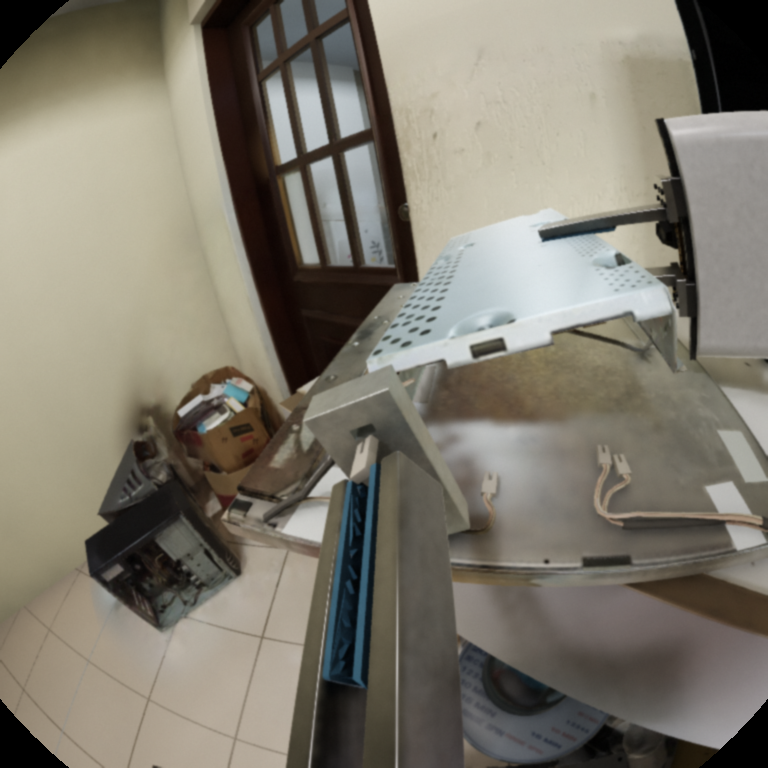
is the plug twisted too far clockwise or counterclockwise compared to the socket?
counterclockwise
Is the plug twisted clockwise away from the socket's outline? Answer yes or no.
No
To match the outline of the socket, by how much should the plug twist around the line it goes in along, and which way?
Clockwise, 22°.
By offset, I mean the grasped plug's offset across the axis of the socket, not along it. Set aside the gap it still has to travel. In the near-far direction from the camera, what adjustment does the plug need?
Move it nearer the camera.
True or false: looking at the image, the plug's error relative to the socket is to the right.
True
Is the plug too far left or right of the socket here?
right
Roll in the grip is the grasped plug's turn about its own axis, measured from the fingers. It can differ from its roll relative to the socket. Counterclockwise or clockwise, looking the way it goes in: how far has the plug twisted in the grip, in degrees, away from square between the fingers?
counterclockwise, 8 degrees
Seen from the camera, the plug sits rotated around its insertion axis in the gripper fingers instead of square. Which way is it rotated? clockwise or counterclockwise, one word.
counterclockwise
